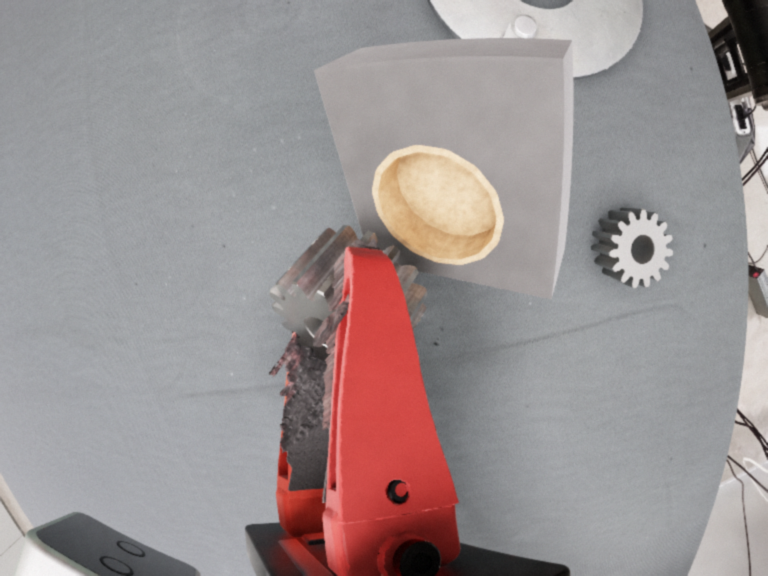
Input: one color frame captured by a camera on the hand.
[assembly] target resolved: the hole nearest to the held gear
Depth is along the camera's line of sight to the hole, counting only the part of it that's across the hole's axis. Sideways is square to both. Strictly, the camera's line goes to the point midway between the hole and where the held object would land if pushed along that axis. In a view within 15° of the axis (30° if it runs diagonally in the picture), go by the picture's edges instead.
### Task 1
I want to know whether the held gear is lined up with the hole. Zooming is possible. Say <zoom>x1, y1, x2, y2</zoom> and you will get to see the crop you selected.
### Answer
<zoom>290, 40, 560, 310</zoom>
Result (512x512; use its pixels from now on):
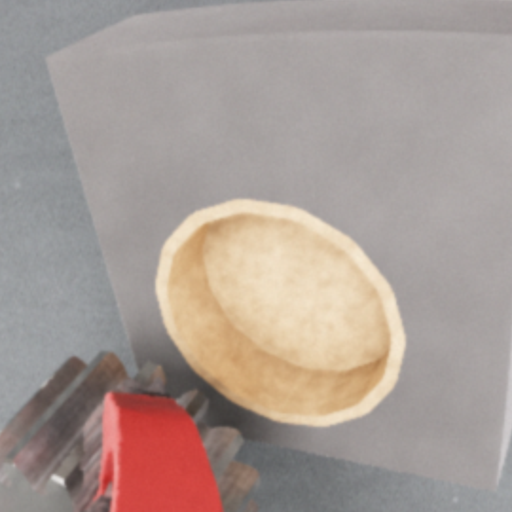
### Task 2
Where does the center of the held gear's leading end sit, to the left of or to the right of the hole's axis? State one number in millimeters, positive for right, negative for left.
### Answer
-4.3
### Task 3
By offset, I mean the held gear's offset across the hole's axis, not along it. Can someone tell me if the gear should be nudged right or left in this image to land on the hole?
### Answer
It should be nudged right.
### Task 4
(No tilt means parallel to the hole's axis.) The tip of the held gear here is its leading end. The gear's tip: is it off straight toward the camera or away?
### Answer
Toward, by 1.9°.
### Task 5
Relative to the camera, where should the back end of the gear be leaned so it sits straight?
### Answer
Toward the camera
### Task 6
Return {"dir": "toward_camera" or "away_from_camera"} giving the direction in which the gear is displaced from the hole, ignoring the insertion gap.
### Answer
{"dir": "away_from_camera"}
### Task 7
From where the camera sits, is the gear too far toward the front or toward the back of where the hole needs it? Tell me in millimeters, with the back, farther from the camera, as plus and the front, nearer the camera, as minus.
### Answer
+14.0 mm
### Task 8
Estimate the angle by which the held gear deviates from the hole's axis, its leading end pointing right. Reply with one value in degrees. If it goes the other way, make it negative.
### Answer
0.4
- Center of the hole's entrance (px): (273, 322)
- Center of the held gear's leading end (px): (150, 449)
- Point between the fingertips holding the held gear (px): (92, 470)
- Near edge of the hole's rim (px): (334, 242)
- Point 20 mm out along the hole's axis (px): (227, 387)
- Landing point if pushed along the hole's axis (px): (224, 351)
